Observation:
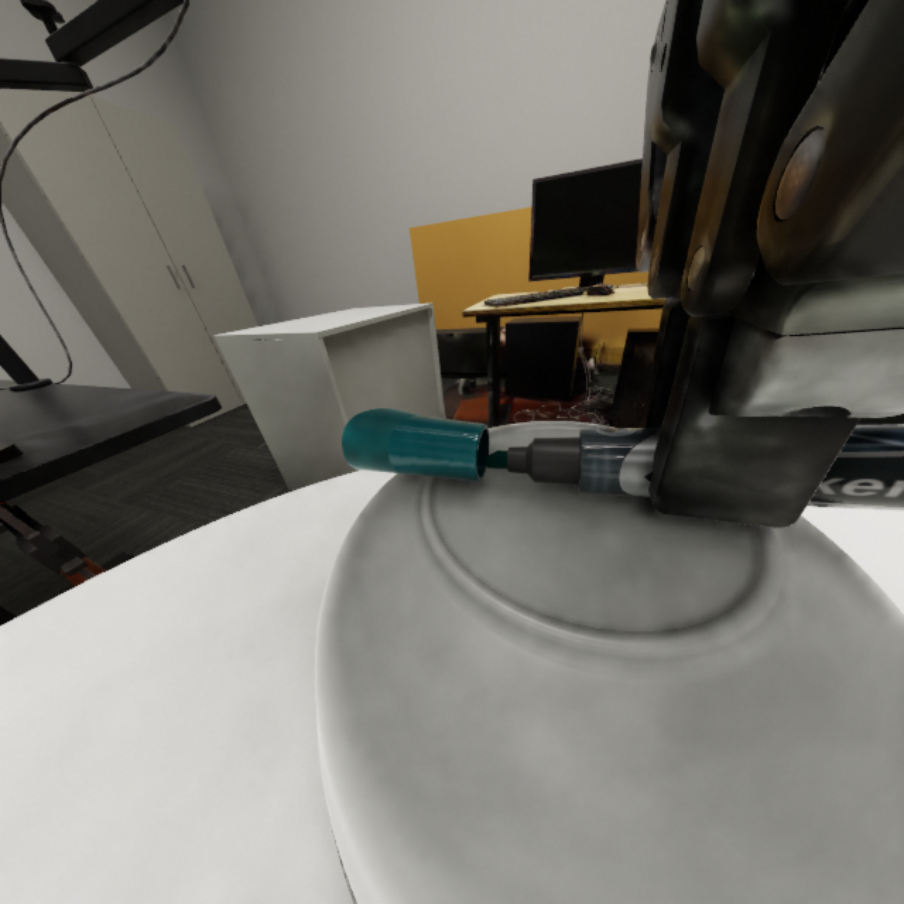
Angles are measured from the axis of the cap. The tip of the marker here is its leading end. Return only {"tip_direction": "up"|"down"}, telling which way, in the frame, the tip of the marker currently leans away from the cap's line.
{"tip_direction": "down"}
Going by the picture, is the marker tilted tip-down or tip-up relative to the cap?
tip-down
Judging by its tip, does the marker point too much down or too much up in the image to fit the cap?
down
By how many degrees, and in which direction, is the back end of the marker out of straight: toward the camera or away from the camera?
4.6°, toward the camera
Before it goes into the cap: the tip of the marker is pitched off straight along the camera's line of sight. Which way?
Away from the lens
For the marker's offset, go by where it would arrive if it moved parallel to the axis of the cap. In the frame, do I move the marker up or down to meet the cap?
up
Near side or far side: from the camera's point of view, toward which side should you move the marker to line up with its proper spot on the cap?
Near side
